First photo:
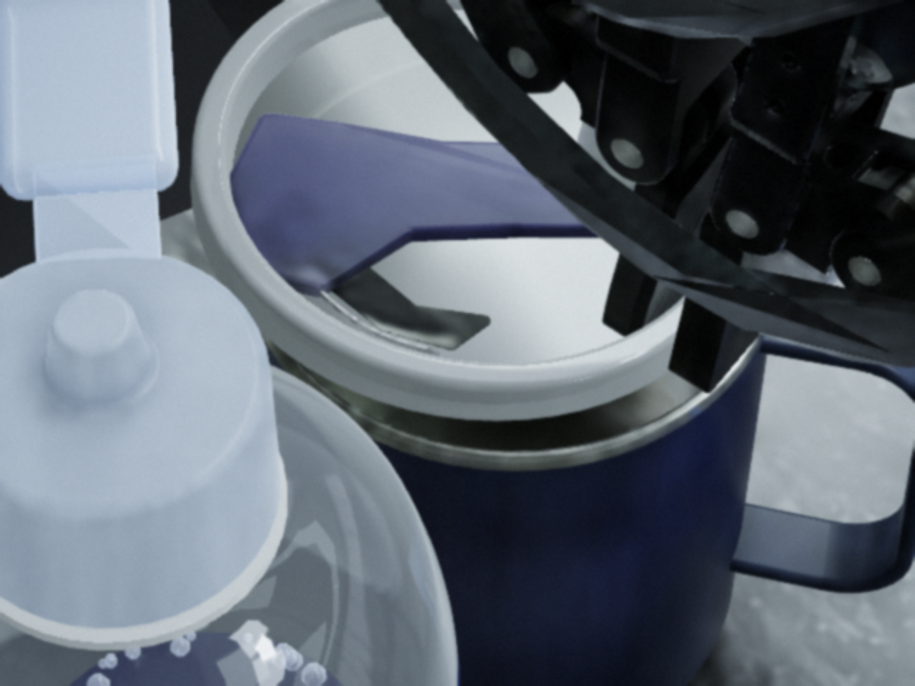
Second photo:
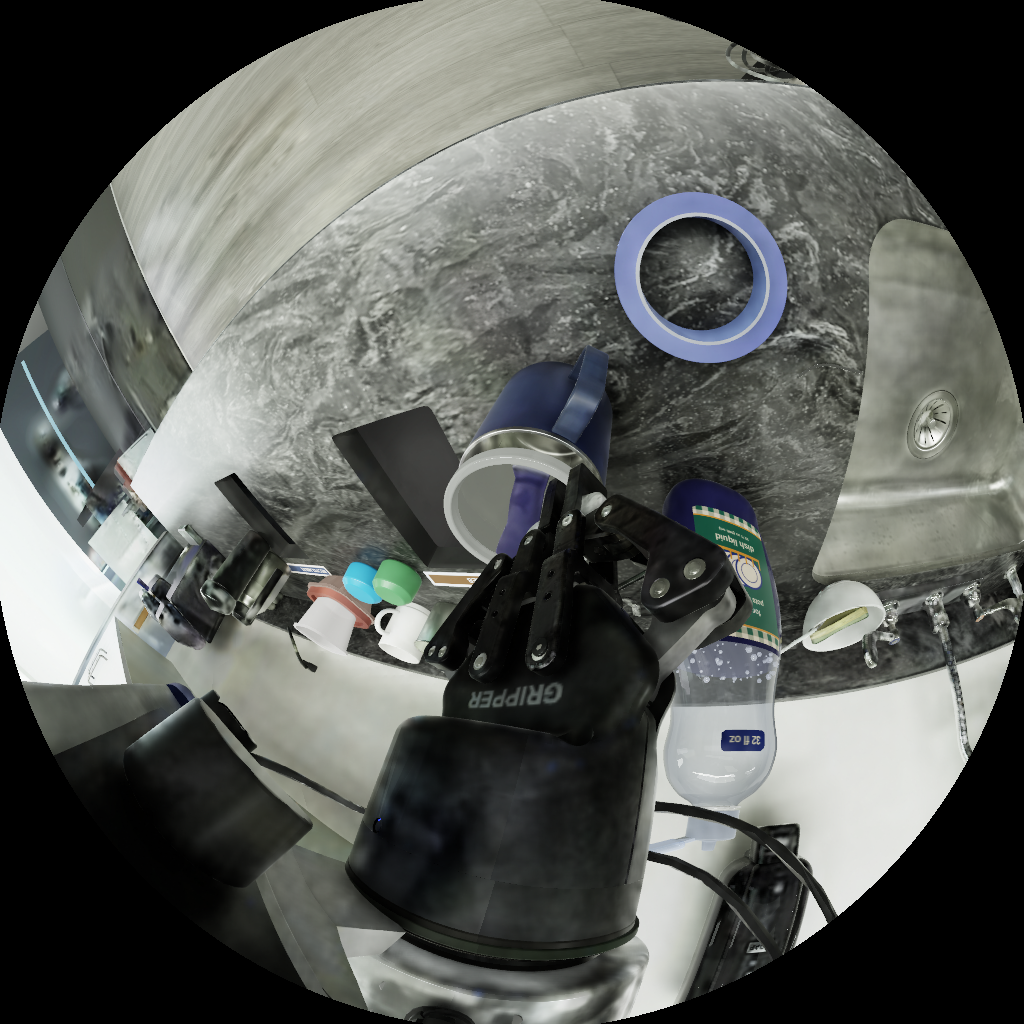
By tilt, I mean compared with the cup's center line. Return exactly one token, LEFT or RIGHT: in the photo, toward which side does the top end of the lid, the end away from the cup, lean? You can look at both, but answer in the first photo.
RIGHT

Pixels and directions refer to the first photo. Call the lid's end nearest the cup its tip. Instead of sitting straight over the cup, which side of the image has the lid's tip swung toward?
Left

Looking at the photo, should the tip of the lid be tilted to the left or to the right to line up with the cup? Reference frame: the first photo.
To the right.

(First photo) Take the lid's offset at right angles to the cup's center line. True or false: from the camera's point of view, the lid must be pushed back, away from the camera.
True

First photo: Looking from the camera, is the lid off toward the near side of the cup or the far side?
Near side

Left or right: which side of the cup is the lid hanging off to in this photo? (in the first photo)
left

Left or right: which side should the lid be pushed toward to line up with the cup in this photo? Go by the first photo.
right

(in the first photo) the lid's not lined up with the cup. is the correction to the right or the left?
to the right
